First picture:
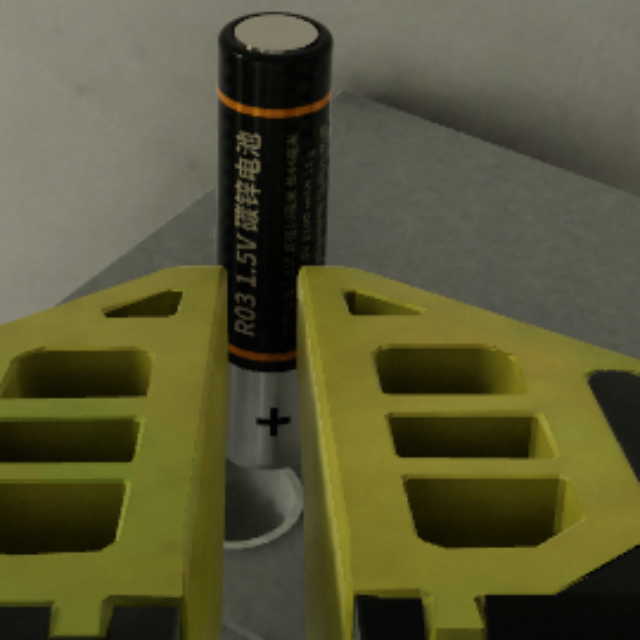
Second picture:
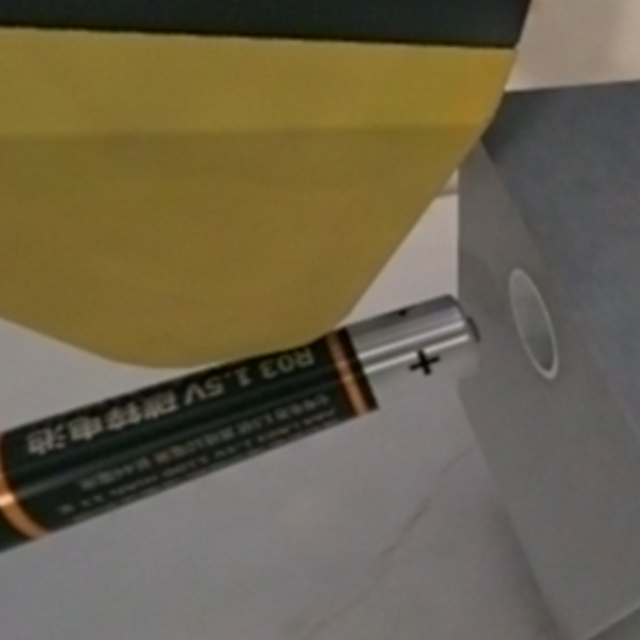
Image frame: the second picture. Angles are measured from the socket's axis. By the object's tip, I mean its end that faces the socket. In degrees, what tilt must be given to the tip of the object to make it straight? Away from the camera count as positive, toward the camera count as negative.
+2°
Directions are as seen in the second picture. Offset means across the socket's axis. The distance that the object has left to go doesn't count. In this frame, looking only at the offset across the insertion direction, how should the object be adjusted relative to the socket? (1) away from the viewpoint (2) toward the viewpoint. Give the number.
2
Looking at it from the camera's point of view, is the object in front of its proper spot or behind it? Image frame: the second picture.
behind
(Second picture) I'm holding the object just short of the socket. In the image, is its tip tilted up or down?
Up
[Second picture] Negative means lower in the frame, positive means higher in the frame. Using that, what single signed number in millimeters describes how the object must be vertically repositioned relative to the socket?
-1.5 mm
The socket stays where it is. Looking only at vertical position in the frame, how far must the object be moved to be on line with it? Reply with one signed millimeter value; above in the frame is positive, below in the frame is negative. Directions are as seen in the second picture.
-1.5 mm
